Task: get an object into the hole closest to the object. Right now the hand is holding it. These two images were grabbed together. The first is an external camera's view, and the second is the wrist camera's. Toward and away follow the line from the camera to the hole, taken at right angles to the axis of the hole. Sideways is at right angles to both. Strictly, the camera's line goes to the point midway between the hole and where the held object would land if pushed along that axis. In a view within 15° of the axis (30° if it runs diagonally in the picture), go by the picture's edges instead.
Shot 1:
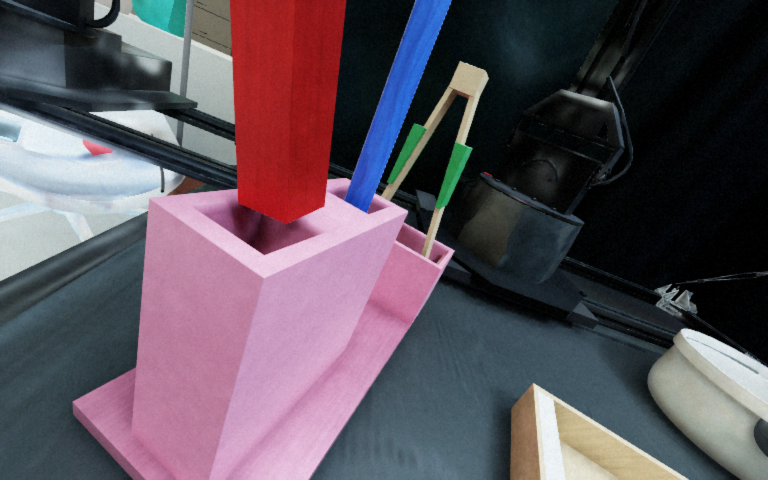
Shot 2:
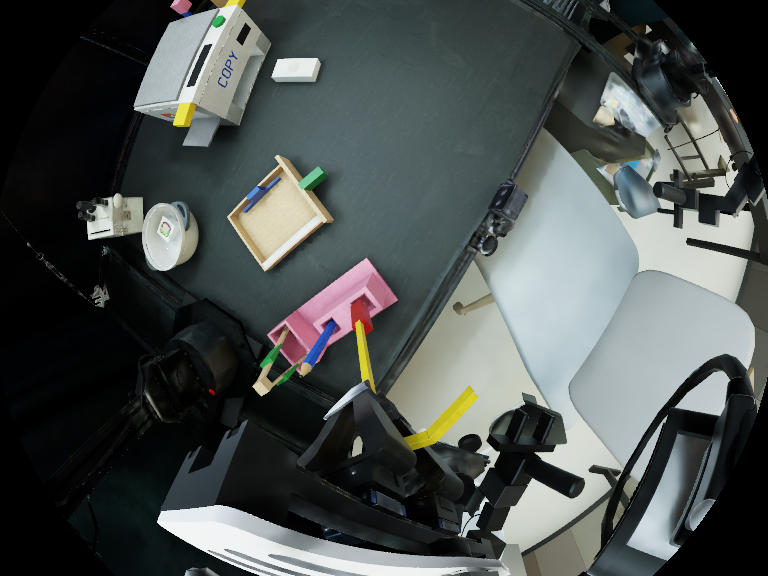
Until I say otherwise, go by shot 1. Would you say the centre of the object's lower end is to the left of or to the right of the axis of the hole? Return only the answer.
Right
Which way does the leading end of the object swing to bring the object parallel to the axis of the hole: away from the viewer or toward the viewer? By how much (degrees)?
Toward, 1 deg
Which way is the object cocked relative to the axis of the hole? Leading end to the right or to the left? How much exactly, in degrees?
Right, 11 deg
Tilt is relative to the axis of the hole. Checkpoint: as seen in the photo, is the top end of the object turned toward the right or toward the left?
left
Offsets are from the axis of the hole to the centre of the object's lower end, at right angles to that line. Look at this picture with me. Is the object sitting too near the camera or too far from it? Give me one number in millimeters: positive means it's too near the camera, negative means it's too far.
-1 mm
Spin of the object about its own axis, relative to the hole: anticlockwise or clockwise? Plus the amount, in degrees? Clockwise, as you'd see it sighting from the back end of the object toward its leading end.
Anticlockwise, 1 deg
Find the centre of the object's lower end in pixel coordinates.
[283, 205]
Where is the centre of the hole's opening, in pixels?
[264, 220]
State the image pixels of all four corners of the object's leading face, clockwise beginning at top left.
[237, 203], [281, 189], [325, 207], [286, 225]
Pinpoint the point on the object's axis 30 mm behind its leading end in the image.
[288, 73]
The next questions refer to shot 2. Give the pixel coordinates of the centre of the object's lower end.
[359, 307]
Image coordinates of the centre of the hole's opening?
[362, 305]
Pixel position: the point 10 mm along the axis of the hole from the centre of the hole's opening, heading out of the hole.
[361, 308]
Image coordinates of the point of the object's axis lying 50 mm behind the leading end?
[362, 324]
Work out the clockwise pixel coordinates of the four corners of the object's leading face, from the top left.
[350, 306], [360, 298], [368, 307], [358, 315]
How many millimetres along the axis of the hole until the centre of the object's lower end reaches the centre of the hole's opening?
5 mm
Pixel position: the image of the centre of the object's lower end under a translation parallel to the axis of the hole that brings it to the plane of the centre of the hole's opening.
[359, 305]
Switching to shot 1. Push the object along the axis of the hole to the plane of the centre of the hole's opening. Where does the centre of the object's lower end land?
[279, 221]
